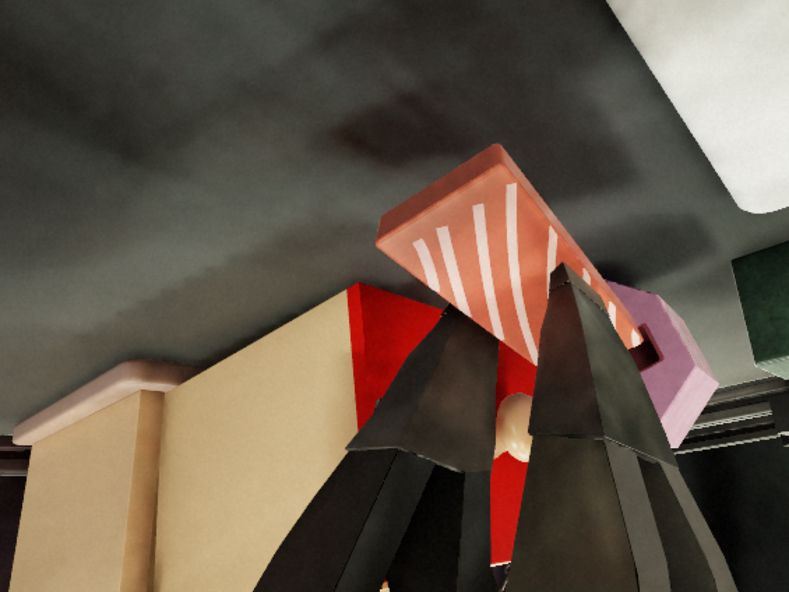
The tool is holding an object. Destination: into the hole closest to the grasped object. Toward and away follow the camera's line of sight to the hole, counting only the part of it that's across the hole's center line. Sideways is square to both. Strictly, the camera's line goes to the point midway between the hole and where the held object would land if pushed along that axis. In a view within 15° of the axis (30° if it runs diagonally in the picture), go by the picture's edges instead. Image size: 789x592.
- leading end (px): (596, 350)
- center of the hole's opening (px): (612, 364)
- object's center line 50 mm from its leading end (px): (513, 268)
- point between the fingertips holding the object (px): (517, 281)
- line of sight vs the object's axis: 27°
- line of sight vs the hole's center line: 22°
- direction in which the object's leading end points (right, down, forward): [0.44, 0.36, 0.82]
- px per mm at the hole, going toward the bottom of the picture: 3.3
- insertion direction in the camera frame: [0.48, 0.25, 0.84]
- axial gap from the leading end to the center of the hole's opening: 27.6 mm
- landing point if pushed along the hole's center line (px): (629, 368)
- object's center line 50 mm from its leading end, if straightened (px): (501, 298)

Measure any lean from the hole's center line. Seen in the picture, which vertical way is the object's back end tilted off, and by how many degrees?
Up, 7°

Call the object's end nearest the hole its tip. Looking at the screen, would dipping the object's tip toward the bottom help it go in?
No

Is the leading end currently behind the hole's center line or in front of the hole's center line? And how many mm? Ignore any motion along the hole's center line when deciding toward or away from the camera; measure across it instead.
in front, 5.6 mm

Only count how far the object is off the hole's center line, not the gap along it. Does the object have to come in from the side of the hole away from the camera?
No

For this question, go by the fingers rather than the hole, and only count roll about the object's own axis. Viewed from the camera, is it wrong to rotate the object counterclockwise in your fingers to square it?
Yes

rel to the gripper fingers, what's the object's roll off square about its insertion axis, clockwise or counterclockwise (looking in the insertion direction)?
counterclockwise

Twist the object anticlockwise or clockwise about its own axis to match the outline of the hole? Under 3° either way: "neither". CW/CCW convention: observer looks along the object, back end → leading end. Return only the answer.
neither
